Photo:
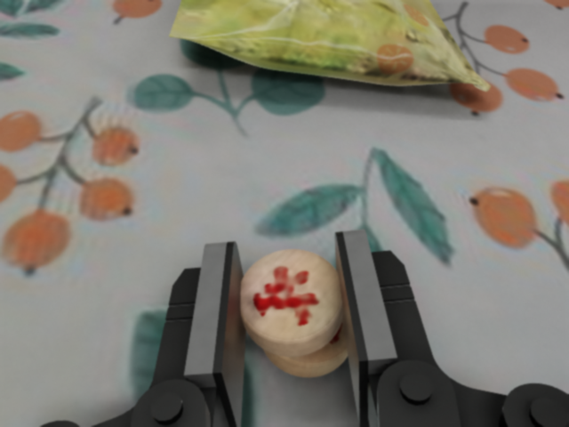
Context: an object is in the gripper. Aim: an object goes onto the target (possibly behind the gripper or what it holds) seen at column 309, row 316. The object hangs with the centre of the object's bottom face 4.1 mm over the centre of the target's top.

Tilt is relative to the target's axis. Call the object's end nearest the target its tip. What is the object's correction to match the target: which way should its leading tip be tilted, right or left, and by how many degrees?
Left, 8 degrees
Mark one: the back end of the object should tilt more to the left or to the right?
right
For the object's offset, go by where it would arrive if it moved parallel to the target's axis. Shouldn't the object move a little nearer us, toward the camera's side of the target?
No
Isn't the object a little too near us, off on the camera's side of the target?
Yes
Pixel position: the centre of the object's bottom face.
(293, 310)
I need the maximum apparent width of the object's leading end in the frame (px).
102 px
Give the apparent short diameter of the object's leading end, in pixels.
91 px
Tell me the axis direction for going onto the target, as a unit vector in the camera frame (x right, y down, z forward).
[-0.06, 0.63, 0.78]
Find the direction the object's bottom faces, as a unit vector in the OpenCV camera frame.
[0.09, 0.62, 0.78]
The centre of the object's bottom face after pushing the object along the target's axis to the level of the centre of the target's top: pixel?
(291, 318)
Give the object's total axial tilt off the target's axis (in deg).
9°
